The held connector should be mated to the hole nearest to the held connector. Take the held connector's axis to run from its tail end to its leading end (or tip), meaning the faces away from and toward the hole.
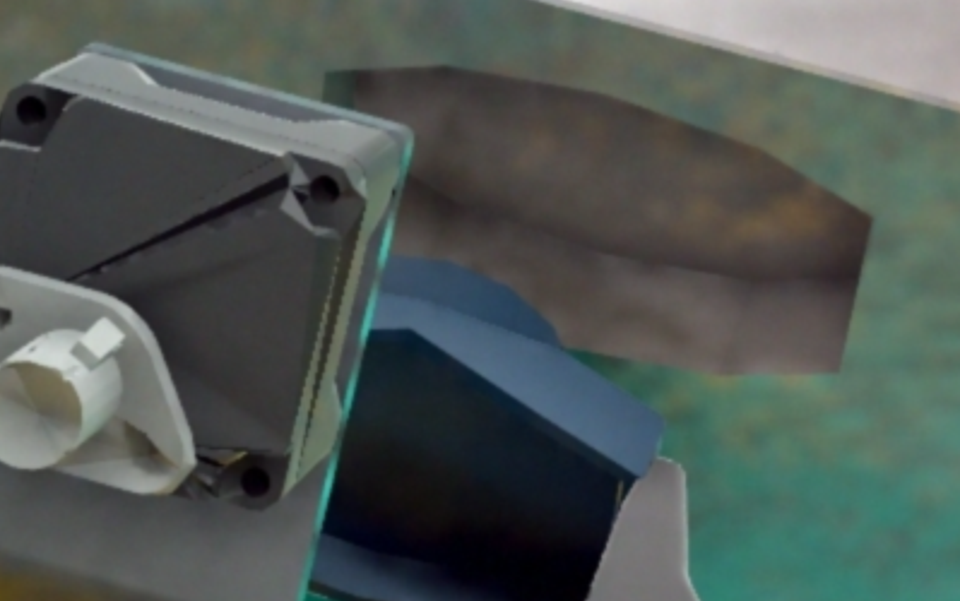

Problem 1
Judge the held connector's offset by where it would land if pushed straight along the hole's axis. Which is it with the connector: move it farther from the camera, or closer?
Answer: Move it closer to the camera, 16.8 mm.
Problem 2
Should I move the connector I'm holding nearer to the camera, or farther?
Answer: I should move it nearer.
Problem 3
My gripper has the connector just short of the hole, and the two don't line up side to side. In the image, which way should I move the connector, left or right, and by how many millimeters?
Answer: Right, 8.9 mm
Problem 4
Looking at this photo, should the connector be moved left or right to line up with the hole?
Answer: It should be moved right.
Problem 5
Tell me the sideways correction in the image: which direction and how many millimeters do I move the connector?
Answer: Right, 8.9 mm
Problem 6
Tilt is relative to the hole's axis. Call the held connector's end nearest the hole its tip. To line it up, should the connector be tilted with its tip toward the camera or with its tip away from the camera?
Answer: Tilt it 9° with its tip toward the camera.
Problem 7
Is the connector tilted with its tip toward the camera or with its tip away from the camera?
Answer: It's tilted 9° with its tip away from the camera.
